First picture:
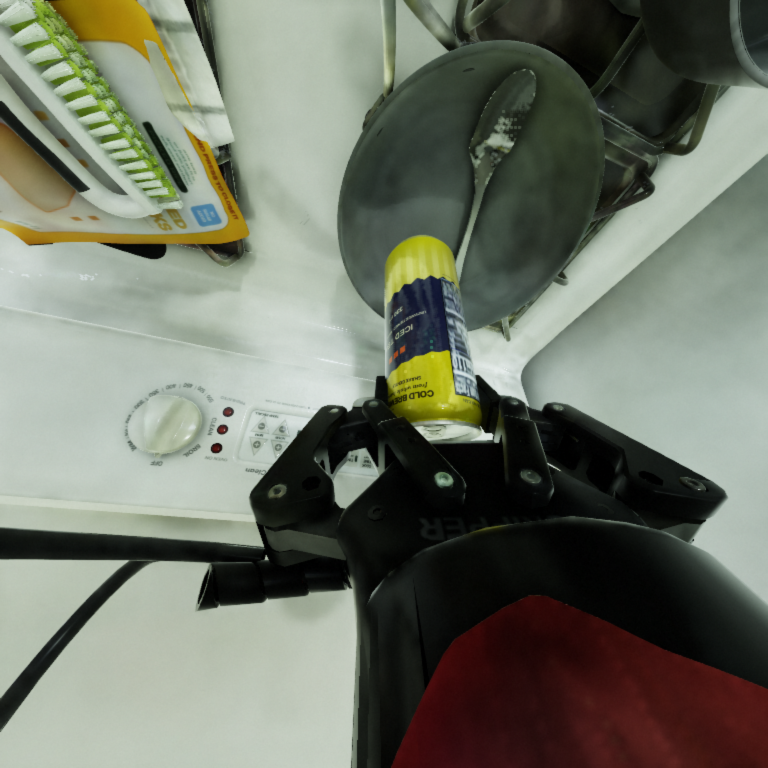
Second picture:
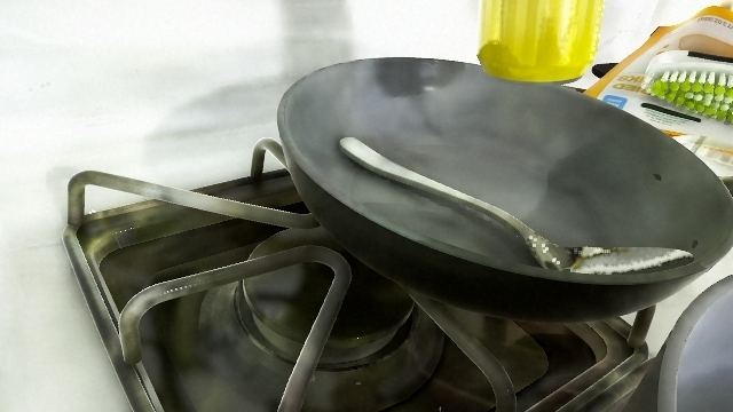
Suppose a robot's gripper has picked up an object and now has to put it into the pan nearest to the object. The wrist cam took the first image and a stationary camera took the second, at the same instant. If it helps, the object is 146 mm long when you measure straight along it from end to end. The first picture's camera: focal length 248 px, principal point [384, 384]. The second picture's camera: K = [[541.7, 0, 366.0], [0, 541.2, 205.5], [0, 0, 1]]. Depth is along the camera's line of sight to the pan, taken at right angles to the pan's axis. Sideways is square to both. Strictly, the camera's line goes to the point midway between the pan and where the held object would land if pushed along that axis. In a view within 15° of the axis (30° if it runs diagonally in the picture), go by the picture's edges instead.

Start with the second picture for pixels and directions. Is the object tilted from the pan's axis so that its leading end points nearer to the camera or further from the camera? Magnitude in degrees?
nearer, 2°

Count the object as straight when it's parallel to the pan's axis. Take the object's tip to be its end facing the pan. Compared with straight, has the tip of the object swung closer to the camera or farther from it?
closer

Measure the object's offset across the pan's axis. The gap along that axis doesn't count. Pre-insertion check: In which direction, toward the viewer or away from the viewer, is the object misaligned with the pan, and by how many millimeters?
Away from the viewer, 33.6 mm

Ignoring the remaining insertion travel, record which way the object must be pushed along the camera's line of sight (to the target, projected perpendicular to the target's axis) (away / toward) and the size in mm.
Toward, 33.6 mm

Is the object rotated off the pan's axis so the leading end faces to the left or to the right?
right

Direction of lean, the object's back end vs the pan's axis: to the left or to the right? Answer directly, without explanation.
left

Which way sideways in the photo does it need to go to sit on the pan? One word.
left

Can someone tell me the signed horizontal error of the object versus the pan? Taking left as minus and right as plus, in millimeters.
+6.0 mm
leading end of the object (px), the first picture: [418, 261]
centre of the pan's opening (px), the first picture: [456, 244]
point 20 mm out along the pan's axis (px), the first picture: [460, 255]
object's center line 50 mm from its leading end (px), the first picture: [422, 308]
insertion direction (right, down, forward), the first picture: [0.03, -0.80, 0.59]
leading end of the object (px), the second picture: [532, 73]
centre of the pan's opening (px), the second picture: [499, 135]
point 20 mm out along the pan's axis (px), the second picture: [511, 95]
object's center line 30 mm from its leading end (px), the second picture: [539, 10]
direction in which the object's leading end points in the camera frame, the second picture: [0.04, 0.88, 0.47]
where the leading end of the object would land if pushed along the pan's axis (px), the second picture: [519, 113]
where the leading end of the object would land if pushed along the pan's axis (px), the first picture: [416, 249]
